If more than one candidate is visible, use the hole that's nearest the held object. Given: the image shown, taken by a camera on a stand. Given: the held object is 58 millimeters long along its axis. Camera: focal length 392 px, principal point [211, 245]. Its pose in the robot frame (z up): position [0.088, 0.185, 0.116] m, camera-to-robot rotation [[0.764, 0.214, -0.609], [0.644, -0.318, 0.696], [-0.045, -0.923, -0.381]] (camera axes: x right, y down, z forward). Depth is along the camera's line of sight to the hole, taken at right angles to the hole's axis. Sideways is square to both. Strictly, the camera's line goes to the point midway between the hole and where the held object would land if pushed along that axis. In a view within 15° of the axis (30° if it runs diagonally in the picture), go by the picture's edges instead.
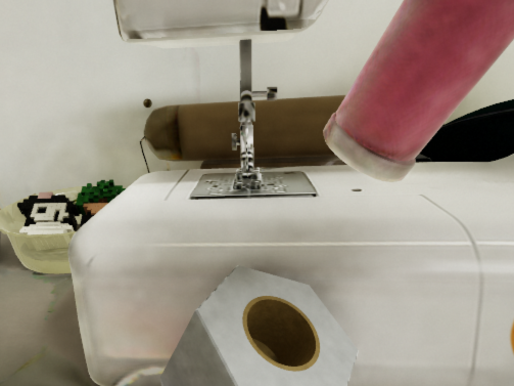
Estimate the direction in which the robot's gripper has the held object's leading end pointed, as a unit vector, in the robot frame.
[-0.51, 0.02, -0.86]
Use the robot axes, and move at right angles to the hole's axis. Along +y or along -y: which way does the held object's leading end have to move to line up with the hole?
-y
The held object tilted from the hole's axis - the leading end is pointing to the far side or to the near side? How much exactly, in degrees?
2° to the far side
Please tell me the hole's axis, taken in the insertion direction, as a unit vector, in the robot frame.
[-0.49, 0.00, -0.87]
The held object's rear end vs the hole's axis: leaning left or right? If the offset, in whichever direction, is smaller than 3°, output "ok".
ok
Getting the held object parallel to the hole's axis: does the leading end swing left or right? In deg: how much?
1° right
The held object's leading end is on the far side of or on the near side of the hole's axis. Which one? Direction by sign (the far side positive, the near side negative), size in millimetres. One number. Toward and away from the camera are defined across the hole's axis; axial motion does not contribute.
5.4
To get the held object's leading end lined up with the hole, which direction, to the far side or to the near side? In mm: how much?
5.4 mm to the near side
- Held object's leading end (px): [362, 153]
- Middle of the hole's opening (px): [281, 330]
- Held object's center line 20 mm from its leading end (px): [424, 67]
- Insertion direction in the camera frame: [-0.34, 0.70, 0.63]
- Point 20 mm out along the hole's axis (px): [315, 288]
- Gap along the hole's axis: 54.3 mm
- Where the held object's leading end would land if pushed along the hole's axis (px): [261, 300]
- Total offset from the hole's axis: 11.5 mm
